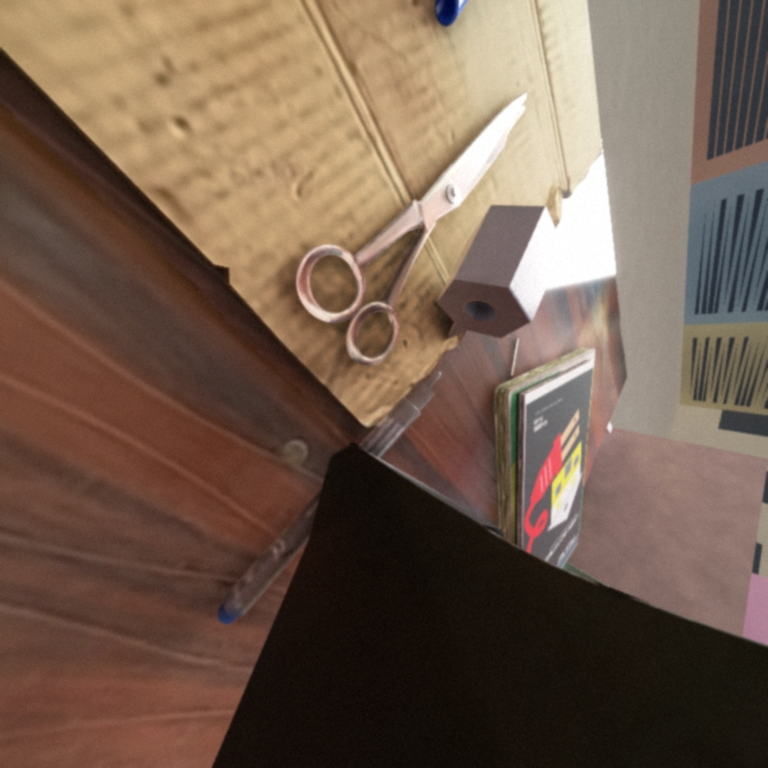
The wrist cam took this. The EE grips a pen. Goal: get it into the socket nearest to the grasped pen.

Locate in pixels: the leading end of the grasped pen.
(439, 372)
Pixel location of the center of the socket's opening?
(479, 311)
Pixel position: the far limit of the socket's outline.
(475, 319)
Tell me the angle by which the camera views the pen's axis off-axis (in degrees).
76°
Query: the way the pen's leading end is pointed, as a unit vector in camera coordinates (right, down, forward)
[0.67, -0.74, 0.07]
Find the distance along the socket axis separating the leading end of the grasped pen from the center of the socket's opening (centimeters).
3.04 cm
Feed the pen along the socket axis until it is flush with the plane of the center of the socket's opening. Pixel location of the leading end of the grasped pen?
(470, 307)
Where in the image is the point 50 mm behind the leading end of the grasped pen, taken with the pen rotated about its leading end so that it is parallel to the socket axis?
(380, 497)
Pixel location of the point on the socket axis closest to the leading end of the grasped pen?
(449, 376)
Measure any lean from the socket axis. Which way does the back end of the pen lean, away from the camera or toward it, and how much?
Away from the camera, 4 degrees.
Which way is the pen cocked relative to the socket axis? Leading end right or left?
Right
